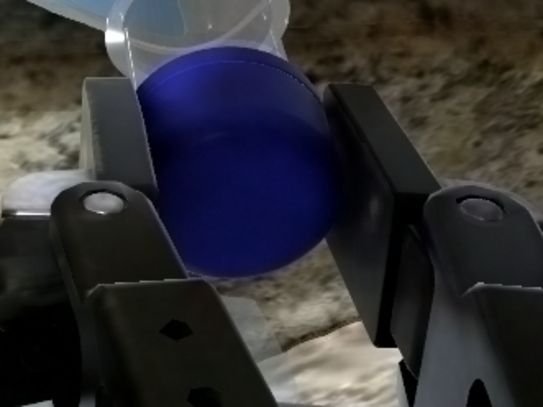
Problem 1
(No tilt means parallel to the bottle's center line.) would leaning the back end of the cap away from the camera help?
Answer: yes
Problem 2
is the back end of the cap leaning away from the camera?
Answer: no
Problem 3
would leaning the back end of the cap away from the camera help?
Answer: yes
